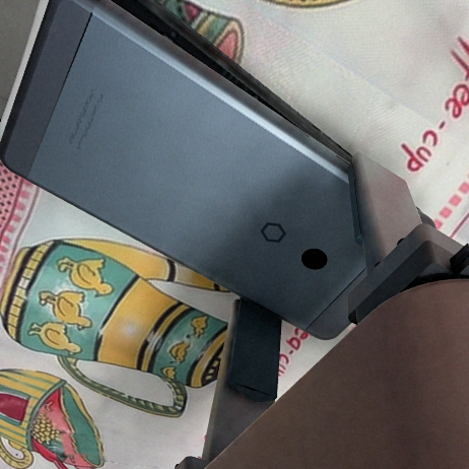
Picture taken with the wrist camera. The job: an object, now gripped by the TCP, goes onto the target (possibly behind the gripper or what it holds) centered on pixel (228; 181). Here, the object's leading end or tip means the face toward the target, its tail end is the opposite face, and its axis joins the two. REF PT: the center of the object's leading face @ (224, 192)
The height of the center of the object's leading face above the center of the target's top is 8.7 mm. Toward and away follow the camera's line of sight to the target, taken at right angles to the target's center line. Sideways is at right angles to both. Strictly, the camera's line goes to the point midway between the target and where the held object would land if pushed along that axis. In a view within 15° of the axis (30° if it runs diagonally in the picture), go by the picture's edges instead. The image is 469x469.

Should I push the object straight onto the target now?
Not yet. Swing the object's tail end 4.7° towards the camera, pivoting on its leading end. Roll it 3.5° clockwise, as seen from its tail end. Shift the object 0.7 mm left and 0.6 mm towards the camera. Then slide it straight on.
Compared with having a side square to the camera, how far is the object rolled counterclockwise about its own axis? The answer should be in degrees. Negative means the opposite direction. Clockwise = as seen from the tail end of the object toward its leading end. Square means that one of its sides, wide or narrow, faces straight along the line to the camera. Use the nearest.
-7.9
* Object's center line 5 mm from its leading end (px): (221, 199)
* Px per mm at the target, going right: 2.6
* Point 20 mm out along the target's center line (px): (217, 203)
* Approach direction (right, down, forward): [0.04, -0.50, 0.86]
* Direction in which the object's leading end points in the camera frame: [0.06, -0.57, 0.82]
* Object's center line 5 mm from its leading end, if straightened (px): (222, 198)
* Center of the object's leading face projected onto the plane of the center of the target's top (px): (229, 183)
